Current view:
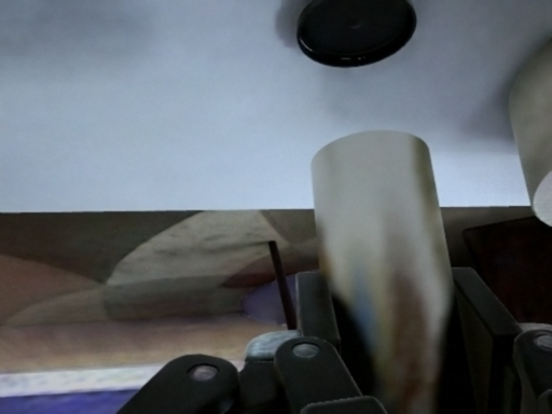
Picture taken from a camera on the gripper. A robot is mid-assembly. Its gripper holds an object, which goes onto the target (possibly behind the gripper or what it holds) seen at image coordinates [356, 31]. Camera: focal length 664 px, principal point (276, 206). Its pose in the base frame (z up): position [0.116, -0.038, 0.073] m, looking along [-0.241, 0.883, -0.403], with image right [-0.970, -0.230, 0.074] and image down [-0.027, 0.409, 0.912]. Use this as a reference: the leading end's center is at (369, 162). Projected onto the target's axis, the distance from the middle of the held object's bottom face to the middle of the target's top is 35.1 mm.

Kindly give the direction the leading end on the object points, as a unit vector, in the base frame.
[-0.02, 0.03, -1.00]
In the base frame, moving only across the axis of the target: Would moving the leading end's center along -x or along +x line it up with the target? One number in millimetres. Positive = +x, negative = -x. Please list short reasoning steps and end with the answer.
Move right ≈ 1.7 mm, along [-0.91, -0.42, 0.00]
Move farther from the camera ≈ -9.8 mm, along [-0.42, 0.91, 0.00]
x: 1.7 × -0.91 + -9.8 × -0.42 = 2.6 mm
Final answer: 2.6
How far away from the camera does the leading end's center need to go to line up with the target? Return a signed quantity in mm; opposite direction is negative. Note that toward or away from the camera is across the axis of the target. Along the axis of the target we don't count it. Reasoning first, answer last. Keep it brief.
Leading end at (369, 162), target at (356, 31)
Gap along the axis ≈ 35.1 mm
Pushed straight on, it lands at (353, 54)
Its miss has a component of 21.3 px farther from the camera
Scale that way ≈ 2.18 px/mm
Offset = 21.3 / 2.18 = 9.8 mm
Final answer: -9.8
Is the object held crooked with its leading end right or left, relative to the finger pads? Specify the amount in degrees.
Left, 1°
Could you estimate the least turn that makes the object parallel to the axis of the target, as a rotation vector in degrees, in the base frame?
[-2, -1, 0]
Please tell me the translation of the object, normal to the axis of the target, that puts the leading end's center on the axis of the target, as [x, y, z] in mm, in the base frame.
[2.6, -9.6, 0.0]
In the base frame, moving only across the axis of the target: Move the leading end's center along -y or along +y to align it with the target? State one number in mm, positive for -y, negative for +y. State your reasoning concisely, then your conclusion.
Move right ≈ 1.7 mm, along [-0.91, -0.42, 0.00]
Move farther from the camera ≈ -9.8 mm, along [-0.42, 0.91, 0.00]
y: 1.7 × -0.42 + -9.8 × 0.91 = -9.6 mm
Final answer: 9.6
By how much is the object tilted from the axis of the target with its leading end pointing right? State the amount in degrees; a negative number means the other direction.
1
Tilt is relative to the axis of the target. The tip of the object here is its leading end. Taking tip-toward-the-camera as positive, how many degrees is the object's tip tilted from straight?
-2 degrees
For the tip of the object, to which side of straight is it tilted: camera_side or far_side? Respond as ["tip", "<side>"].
["tip", "far_side"]
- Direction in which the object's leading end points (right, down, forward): [-0.06, -0.90, 0.43]
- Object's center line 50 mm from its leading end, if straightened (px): (397, 349)
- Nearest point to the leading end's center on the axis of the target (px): (373, 143)
